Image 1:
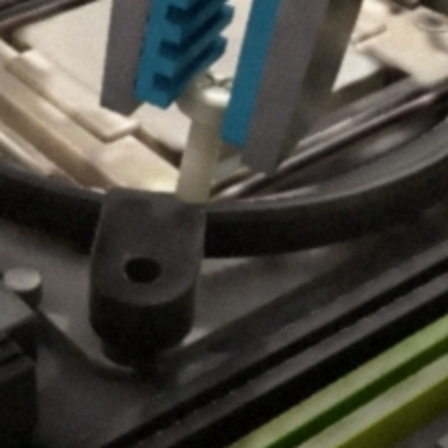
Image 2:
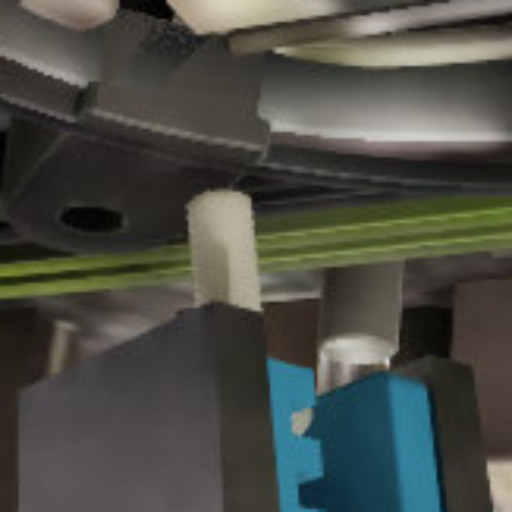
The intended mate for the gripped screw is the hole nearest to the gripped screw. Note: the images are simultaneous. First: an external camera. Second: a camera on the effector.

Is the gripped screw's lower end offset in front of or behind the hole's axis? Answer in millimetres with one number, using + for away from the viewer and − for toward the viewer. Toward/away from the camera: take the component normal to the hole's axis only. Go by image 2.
-9.4
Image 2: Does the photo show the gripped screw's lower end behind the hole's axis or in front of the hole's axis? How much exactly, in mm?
in front, 9.4 mm
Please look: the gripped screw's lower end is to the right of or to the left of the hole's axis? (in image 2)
right
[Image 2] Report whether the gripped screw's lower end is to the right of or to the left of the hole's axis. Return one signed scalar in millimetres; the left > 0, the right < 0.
-7.7
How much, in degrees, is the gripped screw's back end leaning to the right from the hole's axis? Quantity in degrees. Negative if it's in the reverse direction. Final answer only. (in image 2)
9
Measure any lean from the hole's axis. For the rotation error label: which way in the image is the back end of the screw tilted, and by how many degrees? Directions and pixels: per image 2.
Right, 9°
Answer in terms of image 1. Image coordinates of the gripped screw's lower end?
(190, 196)
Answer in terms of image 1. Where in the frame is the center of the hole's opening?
(142, 268)
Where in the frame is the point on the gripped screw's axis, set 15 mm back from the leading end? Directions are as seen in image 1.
(217, 85)
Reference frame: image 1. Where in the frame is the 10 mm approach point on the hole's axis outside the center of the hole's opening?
(145, 196)
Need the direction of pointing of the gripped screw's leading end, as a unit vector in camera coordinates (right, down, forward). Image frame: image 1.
[-0.12, 0.83, 0.55]
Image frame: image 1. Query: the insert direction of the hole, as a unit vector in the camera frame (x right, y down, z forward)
[0.03, 0.82, 0.58]
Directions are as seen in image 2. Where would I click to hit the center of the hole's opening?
(92, 221)
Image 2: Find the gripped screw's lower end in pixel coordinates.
(218, 198)
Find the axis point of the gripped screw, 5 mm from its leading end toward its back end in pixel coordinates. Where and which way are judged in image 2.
(225, 275)
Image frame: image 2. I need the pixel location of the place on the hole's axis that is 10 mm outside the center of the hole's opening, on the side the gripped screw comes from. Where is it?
(78, 367)
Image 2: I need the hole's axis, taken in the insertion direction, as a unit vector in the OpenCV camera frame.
[0.10, -0.94, 0.34]
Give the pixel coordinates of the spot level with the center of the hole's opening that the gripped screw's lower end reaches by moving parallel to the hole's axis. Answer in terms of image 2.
(220, 169)
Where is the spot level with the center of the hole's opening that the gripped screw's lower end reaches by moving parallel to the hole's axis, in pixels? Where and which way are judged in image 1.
(190, 209)
